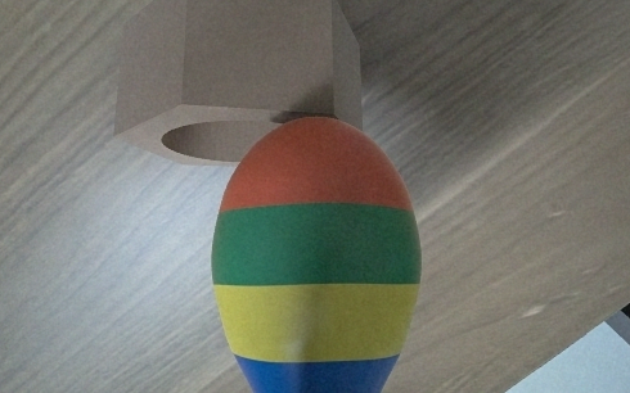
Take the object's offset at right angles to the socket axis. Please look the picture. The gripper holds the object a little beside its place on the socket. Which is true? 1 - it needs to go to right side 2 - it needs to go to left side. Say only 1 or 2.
2
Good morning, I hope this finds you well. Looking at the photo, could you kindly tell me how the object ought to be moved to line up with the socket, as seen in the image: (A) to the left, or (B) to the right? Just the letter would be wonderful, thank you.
A
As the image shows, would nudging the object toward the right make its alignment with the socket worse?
Yes
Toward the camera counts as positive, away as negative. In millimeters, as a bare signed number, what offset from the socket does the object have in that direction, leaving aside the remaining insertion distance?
30
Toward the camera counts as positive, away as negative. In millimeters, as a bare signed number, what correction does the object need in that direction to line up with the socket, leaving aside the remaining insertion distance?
-30
